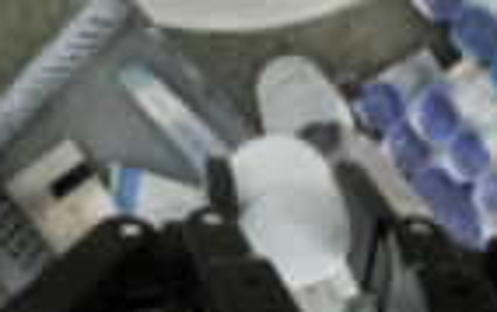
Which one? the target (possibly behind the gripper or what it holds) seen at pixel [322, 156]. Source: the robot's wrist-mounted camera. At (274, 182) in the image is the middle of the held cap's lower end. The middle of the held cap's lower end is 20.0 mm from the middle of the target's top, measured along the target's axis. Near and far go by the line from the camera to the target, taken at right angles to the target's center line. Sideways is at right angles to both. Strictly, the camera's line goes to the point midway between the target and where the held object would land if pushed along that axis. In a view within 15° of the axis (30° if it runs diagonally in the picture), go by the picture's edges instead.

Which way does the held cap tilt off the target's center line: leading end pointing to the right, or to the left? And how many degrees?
1° left
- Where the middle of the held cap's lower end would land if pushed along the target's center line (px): (269, 162)
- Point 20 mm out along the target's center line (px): (333, 176)

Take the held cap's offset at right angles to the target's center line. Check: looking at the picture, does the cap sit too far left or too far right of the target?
Too far left

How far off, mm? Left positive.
18.1 mm
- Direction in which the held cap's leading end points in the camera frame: [0.07, -0.36, 0.93]
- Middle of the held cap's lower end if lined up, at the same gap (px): (333, 176)
